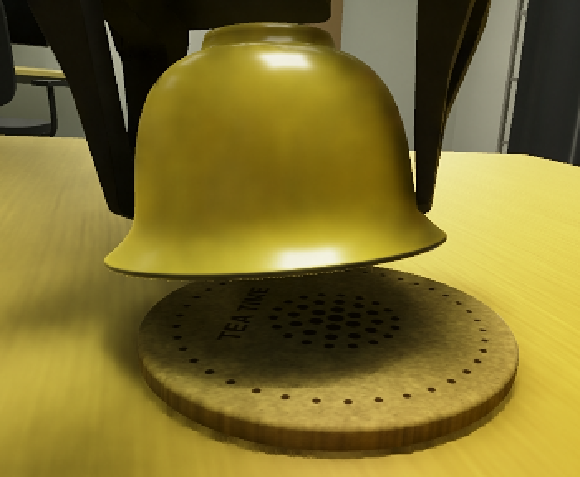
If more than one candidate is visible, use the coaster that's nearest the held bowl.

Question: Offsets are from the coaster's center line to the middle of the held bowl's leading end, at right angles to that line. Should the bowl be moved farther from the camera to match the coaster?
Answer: No
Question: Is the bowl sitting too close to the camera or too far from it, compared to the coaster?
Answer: Too far
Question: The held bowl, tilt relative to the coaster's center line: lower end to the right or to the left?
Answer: Right
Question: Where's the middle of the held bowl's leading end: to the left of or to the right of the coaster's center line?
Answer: Left
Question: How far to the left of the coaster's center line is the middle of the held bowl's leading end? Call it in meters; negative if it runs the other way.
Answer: 0.0146
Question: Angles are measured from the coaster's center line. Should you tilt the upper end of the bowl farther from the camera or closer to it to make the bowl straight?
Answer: closer
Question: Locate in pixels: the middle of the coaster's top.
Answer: [335, 318]
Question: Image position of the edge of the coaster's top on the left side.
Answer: [144, 312]
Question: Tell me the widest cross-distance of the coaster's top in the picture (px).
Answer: 384 px
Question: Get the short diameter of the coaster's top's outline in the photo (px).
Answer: 167 px
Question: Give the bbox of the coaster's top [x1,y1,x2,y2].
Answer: [135, 260, 518, 428]
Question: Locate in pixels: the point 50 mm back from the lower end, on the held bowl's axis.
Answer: [272, 63]
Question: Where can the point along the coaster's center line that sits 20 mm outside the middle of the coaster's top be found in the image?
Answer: [340, 245]
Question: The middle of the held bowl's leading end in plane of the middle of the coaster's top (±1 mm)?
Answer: No
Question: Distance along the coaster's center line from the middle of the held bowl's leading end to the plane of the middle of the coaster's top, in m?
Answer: 0.0138 m
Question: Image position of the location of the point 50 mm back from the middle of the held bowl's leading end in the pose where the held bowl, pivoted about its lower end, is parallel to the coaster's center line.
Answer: [292, 61]
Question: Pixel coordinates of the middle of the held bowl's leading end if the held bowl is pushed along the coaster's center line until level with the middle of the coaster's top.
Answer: [283, 292]
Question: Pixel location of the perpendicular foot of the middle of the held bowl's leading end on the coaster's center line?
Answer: [339, 268]
